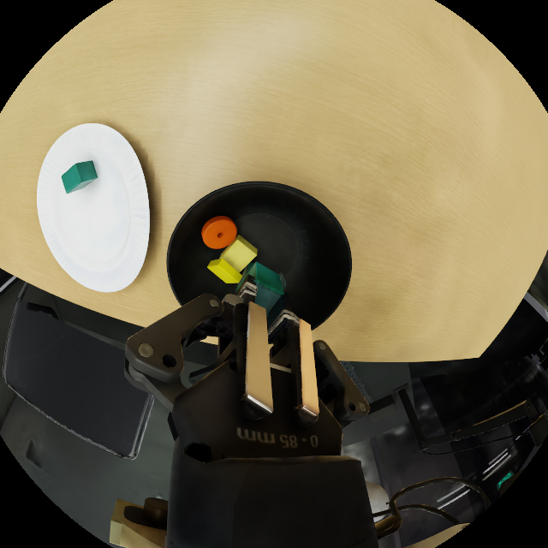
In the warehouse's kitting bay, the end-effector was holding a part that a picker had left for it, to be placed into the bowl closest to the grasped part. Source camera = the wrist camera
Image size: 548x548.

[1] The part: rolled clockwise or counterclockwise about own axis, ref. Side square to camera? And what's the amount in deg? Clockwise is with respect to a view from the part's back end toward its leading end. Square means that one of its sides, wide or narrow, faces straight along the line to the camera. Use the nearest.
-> Clockwise, 35°

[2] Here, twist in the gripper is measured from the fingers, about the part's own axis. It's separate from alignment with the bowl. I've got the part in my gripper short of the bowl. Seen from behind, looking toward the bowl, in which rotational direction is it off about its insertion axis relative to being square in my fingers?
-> Clockwise

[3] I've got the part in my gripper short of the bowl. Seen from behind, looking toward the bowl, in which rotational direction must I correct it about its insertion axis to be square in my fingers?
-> Counter-clockwise

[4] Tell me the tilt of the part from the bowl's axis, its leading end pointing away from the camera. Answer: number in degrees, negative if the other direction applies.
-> 1

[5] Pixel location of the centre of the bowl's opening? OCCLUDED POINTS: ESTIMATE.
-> (258, 280)

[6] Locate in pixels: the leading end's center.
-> (258, 282)

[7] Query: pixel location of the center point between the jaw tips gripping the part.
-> (261, 293)

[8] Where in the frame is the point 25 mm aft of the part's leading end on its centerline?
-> (259, 299)

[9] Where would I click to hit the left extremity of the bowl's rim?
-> (170, 277)

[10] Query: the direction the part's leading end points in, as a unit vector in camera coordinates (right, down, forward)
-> [-0.08, -0.50, 0.86]

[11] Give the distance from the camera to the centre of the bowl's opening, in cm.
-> 19.4 cm

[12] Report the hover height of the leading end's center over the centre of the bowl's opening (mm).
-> 3.0 mm

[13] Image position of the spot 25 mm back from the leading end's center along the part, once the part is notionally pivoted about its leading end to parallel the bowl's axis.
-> (257, 299)
